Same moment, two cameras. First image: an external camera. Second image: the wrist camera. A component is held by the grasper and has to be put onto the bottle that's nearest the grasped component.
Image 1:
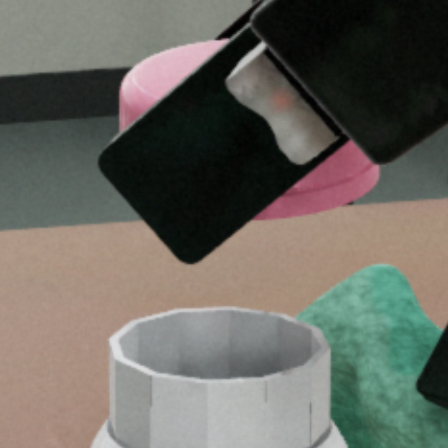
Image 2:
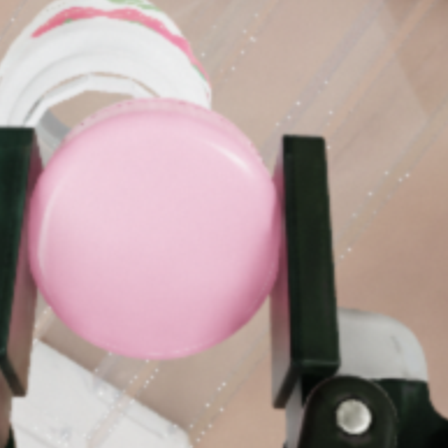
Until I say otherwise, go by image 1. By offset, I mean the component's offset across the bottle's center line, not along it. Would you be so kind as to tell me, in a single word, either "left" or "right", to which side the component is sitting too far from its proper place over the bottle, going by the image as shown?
right

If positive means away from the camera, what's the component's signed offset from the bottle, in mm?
+8.2 mm

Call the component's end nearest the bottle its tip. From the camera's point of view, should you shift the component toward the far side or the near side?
The near side

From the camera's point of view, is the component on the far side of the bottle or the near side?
The far side

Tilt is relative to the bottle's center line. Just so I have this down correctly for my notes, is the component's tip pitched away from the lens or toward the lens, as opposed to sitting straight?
Away

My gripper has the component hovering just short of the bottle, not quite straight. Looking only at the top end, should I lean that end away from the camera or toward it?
Away from the camera.

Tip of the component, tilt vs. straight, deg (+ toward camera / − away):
-4°
